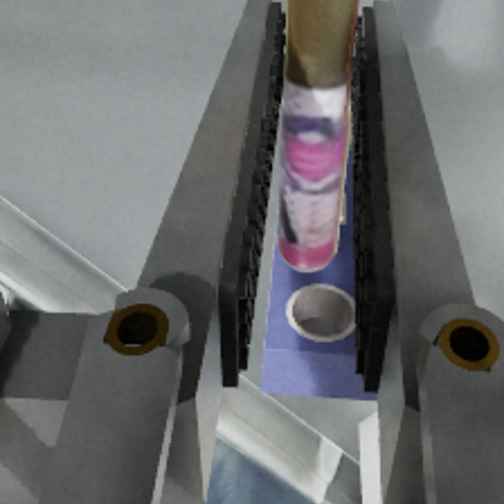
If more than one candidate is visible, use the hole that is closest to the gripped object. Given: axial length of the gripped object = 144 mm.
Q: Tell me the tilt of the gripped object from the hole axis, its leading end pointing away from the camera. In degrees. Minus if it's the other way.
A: 1

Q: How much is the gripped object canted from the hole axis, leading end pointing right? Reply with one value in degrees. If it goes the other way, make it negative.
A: 3

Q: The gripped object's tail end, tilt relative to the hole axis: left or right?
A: left

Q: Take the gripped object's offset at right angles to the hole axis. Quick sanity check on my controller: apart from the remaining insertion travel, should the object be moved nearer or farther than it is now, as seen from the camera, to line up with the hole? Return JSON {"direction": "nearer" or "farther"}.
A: {"direction": "nearer"}

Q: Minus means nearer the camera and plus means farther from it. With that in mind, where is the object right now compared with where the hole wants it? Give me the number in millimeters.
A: +1.7 mm

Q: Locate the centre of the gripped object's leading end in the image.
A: (307, 255)

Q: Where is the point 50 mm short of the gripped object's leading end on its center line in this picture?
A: (314, 135)

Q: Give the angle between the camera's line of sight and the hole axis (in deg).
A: 29°

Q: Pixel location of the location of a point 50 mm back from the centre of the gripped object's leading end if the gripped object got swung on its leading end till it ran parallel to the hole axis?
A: (327, 134)

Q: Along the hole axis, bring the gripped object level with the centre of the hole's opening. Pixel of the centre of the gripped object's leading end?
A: (299, 302)

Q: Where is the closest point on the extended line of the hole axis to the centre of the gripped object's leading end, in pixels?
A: (332, 265)

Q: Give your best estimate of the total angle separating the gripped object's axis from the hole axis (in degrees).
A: 3°
